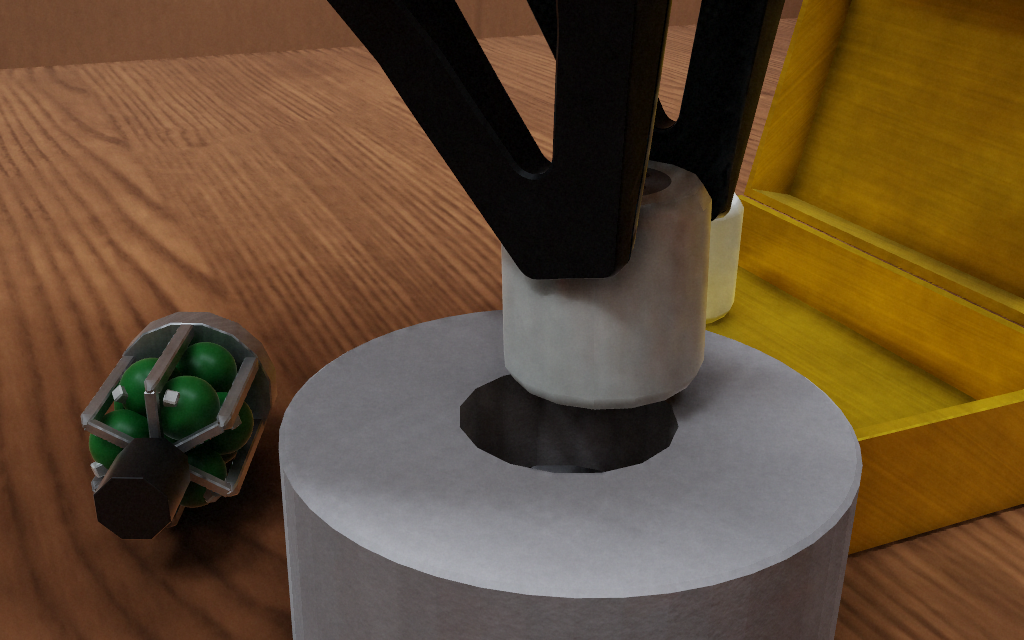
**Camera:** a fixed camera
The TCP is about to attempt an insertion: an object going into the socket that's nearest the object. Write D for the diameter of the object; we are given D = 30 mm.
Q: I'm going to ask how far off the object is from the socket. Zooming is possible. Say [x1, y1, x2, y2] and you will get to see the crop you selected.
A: [260, 110, 790, 640]
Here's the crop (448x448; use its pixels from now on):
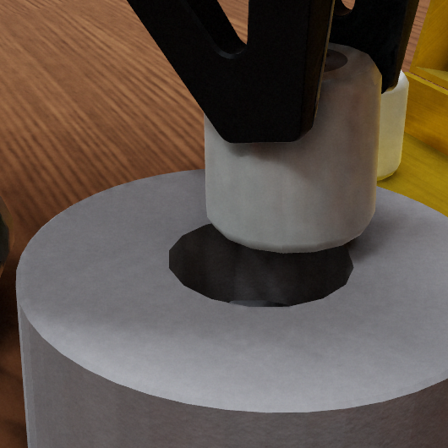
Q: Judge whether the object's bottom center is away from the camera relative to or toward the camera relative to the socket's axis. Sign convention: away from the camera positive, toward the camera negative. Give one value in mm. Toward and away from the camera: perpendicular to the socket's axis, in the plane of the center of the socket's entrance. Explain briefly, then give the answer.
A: Bottom at (289, 219), socket at (260, 258)
Gap along the axis ≈ 3.5 mm
Pushed straight in, it lands at (288, 236)
Its miss has a component of 23.6 px away from the camera
Scale that way ≈ 2.6 px/mm
Offset = 23.6 / 2.6 = 9.1 mm
Final answer: 9.1
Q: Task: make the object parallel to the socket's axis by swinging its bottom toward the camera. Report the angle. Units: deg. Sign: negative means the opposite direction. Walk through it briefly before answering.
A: Bottom at (289, 219)
10 mm back along its center line: (289, 168)
If it were straight, that would be at (292, 168)
The difference has a component of 0.3 px away from the camera
At about 2.18 px/mm, that's 0.3 / 2.18 = 0.1 mm
Its rear end leans asin(0.1 / 10) = 1° that way, so its bottom points toward the camera
Final answer: -1
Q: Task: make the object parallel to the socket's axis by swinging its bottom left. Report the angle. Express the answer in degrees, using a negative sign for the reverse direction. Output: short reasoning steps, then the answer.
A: Bottom at (289, 219)
10 mm back along its center line: (289, 168)
If it were straight, that would be at (292, 168)
The difference has a component of 2.2 px left
At about 5.65 px/mm, that's 2.2 / 5.65 = 0.4 mm
Its rear end leans asin(0.4 / 10) = 2° that way, so its bottom points right
Final answer: 2
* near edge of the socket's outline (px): (256, 307)
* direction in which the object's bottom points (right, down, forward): [0.02, 0.92, 0.38]
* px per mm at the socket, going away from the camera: 2.7
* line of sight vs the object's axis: 65°
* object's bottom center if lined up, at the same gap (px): (261, 241)
